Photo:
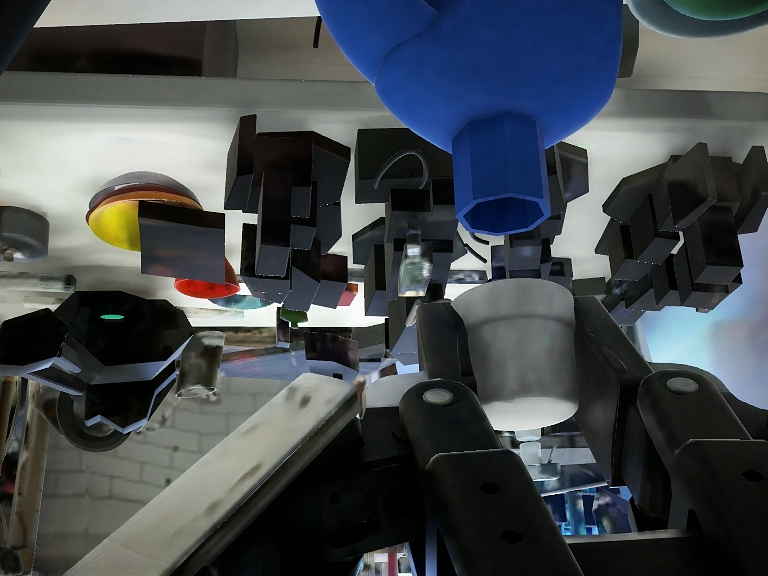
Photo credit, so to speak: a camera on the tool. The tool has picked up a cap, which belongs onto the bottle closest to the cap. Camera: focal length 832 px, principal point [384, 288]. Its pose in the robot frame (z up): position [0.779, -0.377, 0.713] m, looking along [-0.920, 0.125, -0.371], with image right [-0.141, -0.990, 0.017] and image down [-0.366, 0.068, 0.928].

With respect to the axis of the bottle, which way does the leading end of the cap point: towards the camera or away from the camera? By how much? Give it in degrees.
away, 5.1°
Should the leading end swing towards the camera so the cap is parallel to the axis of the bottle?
yes
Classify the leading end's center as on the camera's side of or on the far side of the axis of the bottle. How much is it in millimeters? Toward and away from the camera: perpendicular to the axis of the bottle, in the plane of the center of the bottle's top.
camera's side, 0.1 mm
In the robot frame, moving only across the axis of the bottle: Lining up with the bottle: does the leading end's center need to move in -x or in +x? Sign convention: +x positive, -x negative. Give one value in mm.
-0.1
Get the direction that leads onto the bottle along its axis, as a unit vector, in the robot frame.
[0.00, 0.00, -1.00]
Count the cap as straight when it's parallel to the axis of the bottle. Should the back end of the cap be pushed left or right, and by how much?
Left, 2.1°
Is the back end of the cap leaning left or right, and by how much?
Right, 2.1°
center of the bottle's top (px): [503, 215]
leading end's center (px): [509, 306]
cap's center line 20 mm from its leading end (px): [520, 400]
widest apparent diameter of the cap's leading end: 126 px
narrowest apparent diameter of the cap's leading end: 53 px
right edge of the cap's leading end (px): [573, 299]
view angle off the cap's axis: 64.8°
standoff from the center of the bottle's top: 20.6 mm
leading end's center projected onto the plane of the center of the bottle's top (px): [502, 215]
